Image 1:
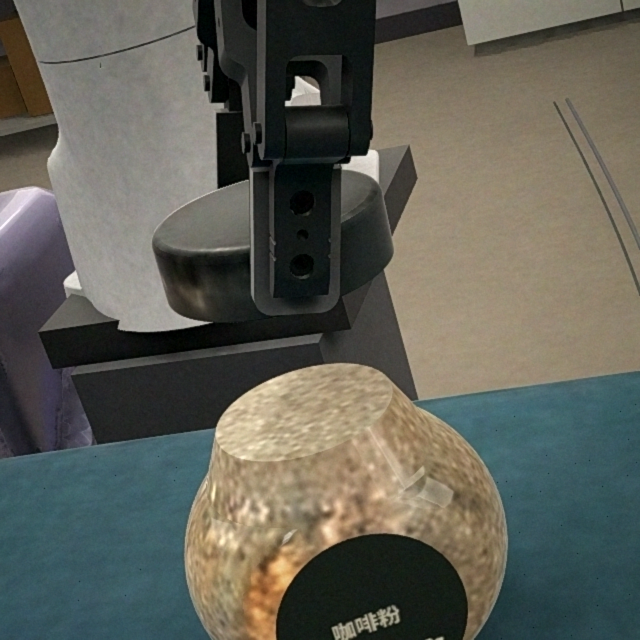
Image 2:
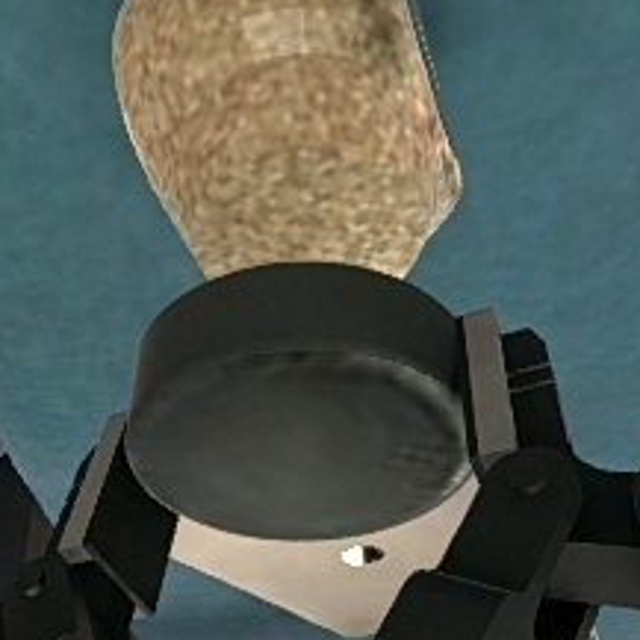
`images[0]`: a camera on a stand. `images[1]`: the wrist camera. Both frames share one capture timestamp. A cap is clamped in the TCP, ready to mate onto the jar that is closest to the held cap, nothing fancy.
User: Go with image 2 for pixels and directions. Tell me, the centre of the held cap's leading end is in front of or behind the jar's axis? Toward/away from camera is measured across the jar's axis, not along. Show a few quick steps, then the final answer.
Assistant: Image 2: leading end at (303, 382), jar at (308, 240)
Image 1: leading end at (280, 271), jar at (303, 409)
Let g be the gap along the axis, d the offset away from image 2's camera, and s the offset to the right in image 2
s ≈ -2.9 mm
In image 2 it looks 27.1 mm out along the axis: 0.7 g + 0.71 d + 0.01 s = 27.1
In image 1 it looks 5.3 mm across the axis (right is positive): -0.95 d - 0.3 s = 5.3
Solving: g = 43.5 mm, d = -4.7 mm
So: in front

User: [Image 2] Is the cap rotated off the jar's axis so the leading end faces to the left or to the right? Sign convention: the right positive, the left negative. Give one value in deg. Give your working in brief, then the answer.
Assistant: Leading end at (303, 382)
10 mm back along its center line: (304, 423)
If it were straight, that would be at (306, 425)
The difference has a component of 1.6 px to the left
At about 5.26 px/mm, that's 1.6 / 5.26 = 0.3 mm
Its tail end leans asin(0.3 / 10) = 2° that way, so its leading end points to the right
So: 2

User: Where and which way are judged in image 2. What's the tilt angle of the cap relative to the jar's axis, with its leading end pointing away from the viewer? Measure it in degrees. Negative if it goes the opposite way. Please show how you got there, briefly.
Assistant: If it were straight, the cap would be seen about 55° from end-on
It's seen about 52° from end-on
Its tail end leans 55 - 52 = 3° toward the viewer, so its leading end points away from the viewer
So: 3

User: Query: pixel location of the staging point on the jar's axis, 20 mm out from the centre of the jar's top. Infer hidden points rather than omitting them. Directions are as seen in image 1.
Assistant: (285, 350)

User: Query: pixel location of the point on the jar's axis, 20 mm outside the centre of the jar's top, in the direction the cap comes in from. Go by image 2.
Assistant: (313, 306)

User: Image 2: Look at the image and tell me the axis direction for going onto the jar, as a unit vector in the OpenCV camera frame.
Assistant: [-0.04, -0.83, 0.55]

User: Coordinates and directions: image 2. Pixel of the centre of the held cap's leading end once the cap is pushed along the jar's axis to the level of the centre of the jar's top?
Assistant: (294, 226)

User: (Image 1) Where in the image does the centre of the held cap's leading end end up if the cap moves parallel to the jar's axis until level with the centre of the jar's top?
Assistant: (320, 402)

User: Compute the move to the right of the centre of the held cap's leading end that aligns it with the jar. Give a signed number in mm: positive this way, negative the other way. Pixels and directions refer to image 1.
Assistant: -5.3

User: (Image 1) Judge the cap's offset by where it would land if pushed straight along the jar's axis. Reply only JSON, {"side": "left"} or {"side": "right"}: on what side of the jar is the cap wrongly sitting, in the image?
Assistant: {"side": "right"}
